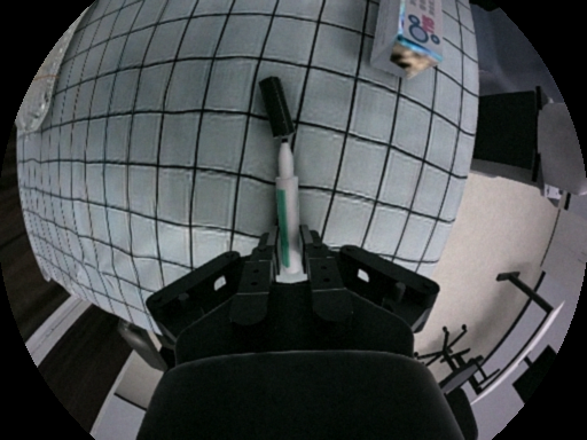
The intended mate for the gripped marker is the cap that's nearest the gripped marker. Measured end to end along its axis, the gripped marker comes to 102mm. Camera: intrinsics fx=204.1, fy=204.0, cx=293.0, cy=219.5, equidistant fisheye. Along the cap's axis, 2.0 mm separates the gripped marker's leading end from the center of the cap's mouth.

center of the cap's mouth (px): [284, 135]
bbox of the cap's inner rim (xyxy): [277, 133, 291, 137]
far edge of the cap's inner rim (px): [284, 135]
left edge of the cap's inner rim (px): [277, 137]
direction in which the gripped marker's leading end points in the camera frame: [-0.05, -0.94, -0.34]
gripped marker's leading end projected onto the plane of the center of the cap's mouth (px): [283, 135]
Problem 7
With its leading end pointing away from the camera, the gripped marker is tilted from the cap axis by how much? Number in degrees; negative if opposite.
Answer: -0.6
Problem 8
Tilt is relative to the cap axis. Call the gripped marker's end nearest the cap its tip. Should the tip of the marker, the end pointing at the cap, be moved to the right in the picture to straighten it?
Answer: No
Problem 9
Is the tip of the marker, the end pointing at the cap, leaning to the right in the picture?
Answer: Yes
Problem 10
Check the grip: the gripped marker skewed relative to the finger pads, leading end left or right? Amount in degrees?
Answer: 0.0 degrees
